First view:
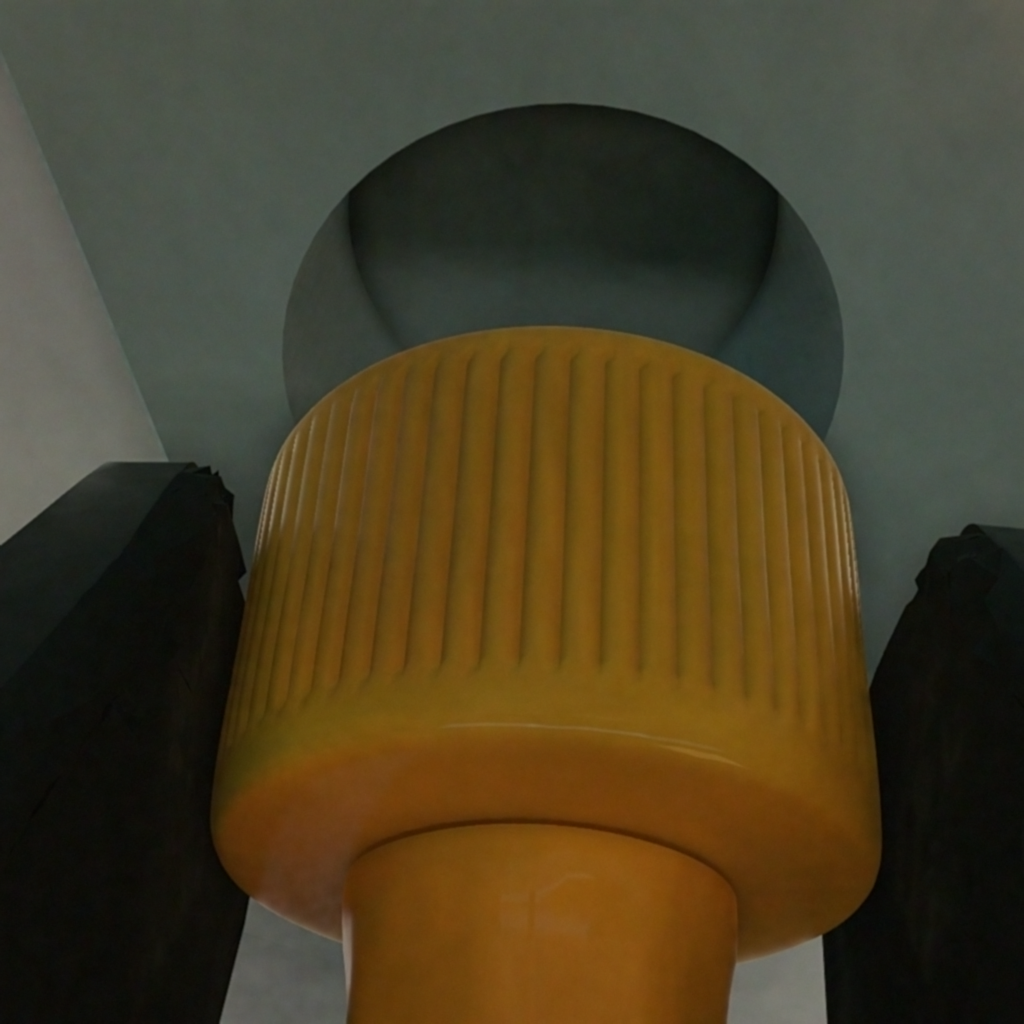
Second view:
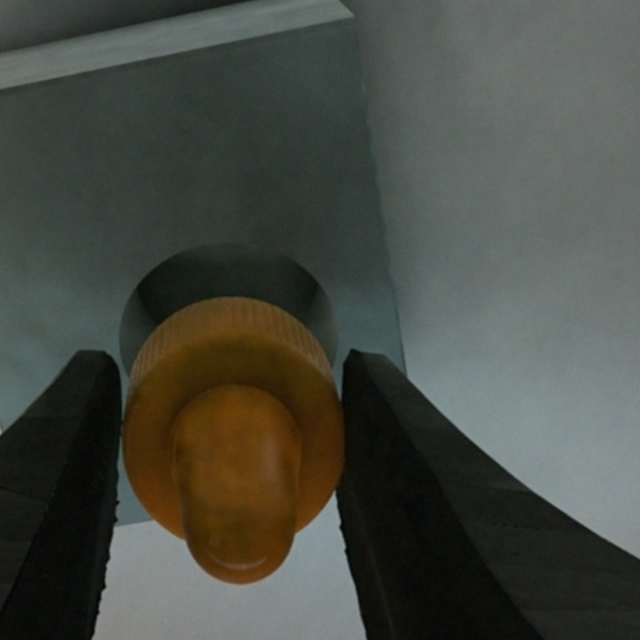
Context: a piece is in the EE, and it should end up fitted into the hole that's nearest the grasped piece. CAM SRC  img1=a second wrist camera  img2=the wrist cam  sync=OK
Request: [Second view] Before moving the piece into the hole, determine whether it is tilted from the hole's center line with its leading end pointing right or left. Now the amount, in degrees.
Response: Left, 0.7°
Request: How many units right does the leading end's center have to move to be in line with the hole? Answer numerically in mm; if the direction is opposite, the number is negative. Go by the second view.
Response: -0.2
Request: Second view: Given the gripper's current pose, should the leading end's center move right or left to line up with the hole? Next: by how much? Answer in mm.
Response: Left, 0.2 mm
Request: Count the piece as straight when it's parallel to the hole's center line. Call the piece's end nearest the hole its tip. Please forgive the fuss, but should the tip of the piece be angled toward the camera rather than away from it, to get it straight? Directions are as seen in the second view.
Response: Yes
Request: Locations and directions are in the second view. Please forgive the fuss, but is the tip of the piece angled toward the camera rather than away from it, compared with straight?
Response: No
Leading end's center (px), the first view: [554, 533]
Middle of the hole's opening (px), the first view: [559, 387]
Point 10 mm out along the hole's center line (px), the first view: [558, 470]
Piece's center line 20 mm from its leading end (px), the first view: [539, 891]
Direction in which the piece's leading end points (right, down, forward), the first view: [0.06, -0.78, 0.62]
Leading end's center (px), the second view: [231, 396]
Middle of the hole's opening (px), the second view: [228, 342]
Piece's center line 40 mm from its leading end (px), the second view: [239, 520]
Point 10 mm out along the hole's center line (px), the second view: [229, 374]
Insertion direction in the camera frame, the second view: [0.00, -0.36, 0.93]
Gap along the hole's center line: 16.2 mm
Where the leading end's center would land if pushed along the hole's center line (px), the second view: [229, 342]
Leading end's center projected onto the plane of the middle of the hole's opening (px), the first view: [556, 387]
